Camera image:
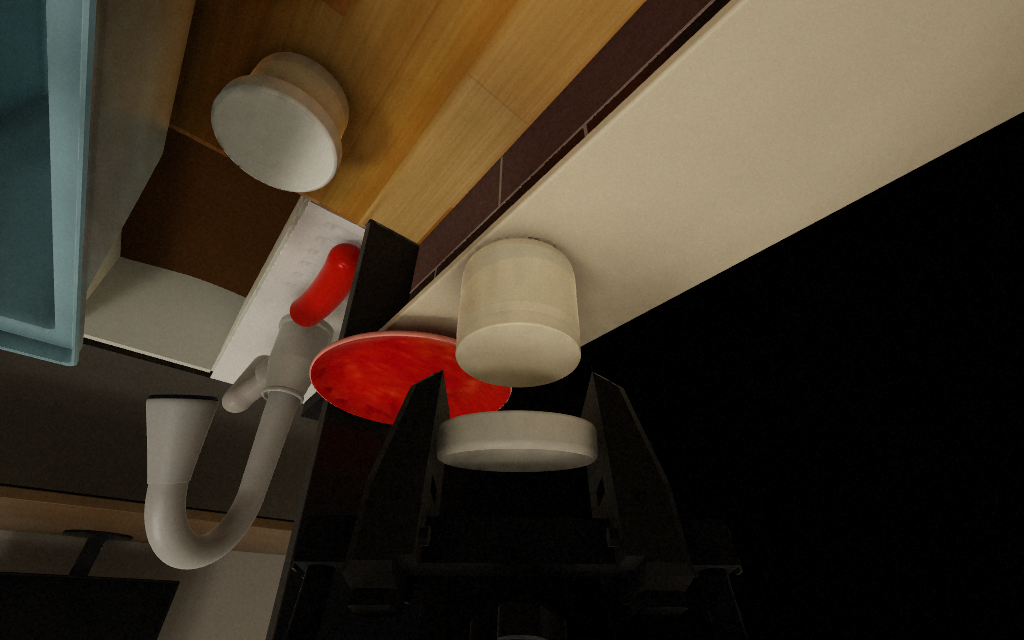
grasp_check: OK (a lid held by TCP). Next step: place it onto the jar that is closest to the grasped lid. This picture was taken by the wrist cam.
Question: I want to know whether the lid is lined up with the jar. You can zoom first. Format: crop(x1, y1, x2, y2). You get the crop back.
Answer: crop(420, 250, 630, 460)
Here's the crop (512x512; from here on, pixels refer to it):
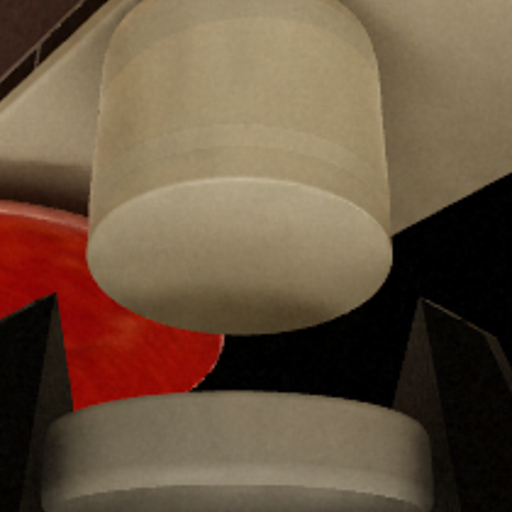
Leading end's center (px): (236, 439)
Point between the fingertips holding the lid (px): (235, 353)
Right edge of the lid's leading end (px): (426, 440)
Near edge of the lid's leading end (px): (237, 390)
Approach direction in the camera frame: [0.01, -0.81, 0.58]
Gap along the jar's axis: 21.7 mm
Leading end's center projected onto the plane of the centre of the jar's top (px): (237, 279)
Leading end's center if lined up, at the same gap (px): (237, 430)
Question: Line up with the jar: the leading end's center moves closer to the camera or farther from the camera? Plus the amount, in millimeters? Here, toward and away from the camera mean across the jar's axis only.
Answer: Closer, 3.1 mm
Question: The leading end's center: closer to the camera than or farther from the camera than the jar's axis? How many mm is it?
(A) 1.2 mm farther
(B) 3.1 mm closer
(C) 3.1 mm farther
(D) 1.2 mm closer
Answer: C
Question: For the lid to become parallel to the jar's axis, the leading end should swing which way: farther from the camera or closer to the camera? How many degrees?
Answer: Farther, 9°
